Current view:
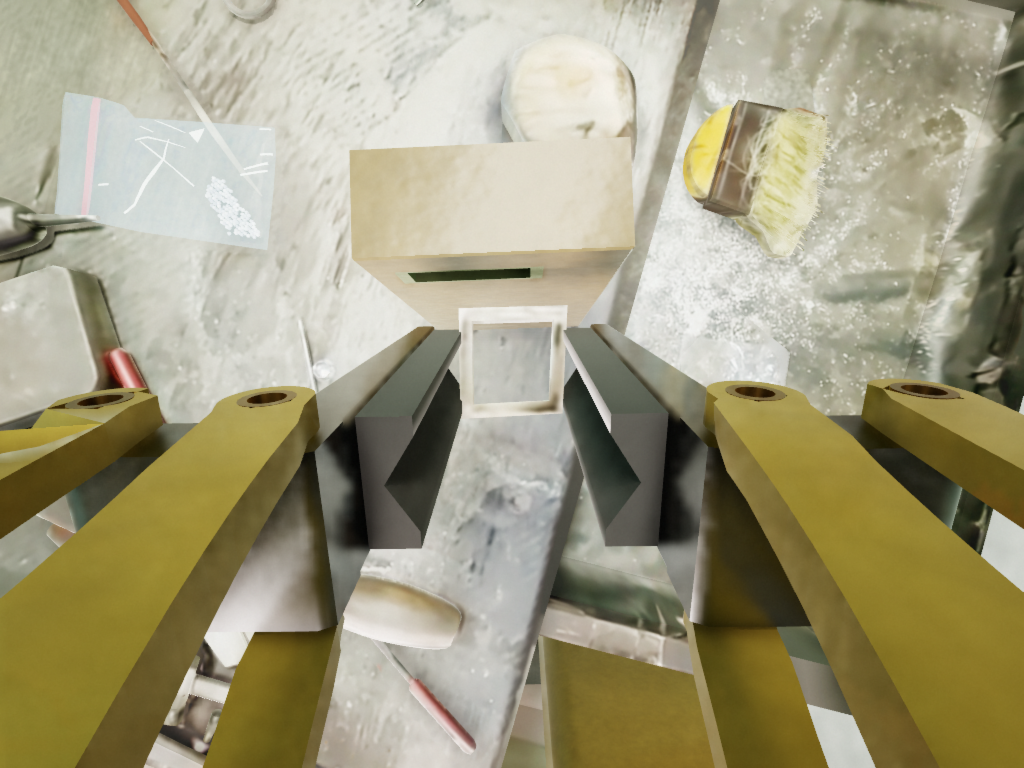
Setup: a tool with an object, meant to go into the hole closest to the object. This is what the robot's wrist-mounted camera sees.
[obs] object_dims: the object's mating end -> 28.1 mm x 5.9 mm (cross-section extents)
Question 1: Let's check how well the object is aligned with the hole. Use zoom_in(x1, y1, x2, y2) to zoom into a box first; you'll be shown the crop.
zoom_in(350, 150, 730, 530)
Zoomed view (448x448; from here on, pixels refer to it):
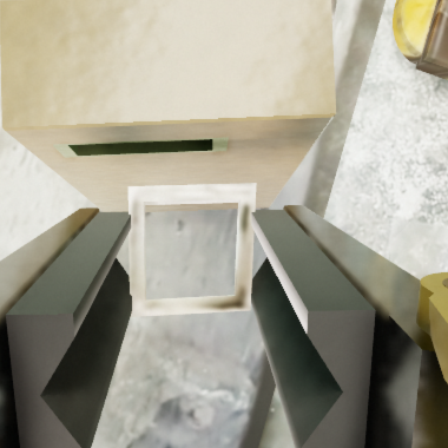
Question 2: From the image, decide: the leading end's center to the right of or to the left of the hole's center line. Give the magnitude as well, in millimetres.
right, 11 mm
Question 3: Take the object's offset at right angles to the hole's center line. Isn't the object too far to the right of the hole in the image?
Yes
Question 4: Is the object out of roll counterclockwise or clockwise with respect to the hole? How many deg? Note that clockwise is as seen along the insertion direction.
clockwise, 2°
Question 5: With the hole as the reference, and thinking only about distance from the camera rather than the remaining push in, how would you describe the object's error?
Closer to the camera than the target
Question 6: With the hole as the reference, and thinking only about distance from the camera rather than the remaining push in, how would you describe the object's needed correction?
Further from the camera
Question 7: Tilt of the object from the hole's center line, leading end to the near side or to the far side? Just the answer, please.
near side
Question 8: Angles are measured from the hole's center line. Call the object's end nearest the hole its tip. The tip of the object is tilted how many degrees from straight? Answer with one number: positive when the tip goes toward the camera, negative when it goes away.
+2°
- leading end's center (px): (192, 186)
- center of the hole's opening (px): (142, 147)
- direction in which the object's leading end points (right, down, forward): [-0.03, -1.00, 0.00]
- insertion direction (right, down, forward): [-0.03, -1.00, 0.04]
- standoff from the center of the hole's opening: 10 mm
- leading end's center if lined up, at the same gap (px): (144, 191)
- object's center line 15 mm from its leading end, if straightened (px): (194, 254)
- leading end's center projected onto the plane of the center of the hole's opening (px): (190, 142)
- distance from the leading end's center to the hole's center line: 11 mm
